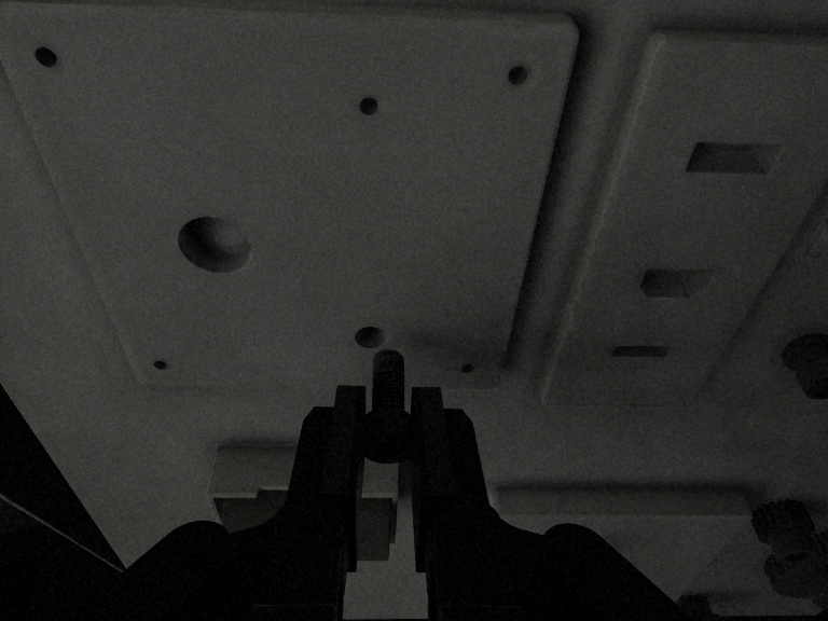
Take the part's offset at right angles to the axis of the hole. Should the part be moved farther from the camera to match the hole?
Yes
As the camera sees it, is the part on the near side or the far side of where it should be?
the near side
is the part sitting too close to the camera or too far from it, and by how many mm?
too close to the camera, 3.4 mm
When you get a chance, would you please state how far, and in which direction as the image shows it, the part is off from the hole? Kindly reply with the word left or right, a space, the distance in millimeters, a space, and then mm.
right 5.0 mm
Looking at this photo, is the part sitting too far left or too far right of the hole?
It's sitting too far right.
